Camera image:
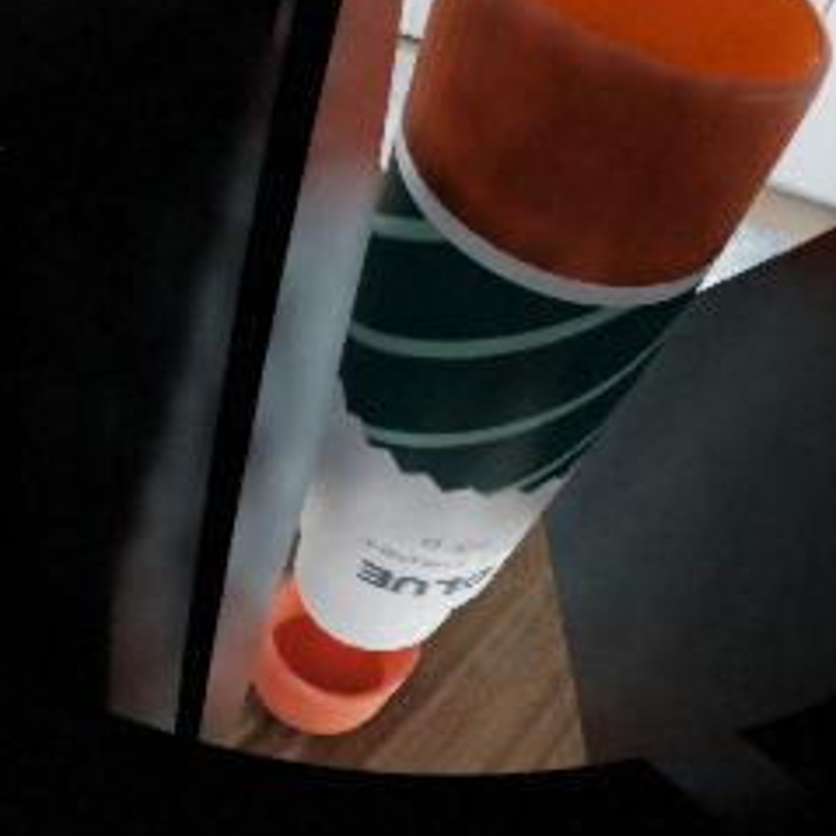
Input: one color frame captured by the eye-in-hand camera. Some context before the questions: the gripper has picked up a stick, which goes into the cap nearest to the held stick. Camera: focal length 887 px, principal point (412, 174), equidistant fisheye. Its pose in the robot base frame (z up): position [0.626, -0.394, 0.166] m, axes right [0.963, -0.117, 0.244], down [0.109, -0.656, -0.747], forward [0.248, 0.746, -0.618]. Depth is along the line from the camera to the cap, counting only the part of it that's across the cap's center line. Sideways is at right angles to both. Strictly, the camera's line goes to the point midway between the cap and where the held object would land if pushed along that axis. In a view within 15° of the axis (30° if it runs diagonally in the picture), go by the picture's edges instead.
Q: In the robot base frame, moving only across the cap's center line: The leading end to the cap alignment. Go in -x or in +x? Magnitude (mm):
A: 0 mm

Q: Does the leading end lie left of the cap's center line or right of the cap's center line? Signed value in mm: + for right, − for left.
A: 0

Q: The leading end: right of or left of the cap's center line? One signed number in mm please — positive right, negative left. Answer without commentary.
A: 0

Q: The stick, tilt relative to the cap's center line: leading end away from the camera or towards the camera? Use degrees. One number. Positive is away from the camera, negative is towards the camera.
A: 3

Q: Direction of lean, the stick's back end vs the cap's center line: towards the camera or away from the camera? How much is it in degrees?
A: 3° towards

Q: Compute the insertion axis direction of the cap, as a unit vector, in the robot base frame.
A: [0.00, 0.00, -1.00]

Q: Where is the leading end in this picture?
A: (376, 574)

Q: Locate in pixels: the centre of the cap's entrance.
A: (343, 628)

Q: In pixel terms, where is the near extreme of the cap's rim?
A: (310, 686)

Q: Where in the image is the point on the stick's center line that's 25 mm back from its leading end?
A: (413, 499)

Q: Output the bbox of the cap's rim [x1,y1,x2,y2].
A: [271, 564, 414, 694]

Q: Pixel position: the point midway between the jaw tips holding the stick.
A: (438, 366)

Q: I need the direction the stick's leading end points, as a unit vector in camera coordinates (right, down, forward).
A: [-0.21, 0.73, 0.65]

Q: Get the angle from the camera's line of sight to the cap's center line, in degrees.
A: 23

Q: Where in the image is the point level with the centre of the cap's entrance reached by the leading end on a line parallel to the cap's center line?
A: (345, 629)

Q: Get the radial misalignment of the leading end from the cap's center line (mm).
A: 0
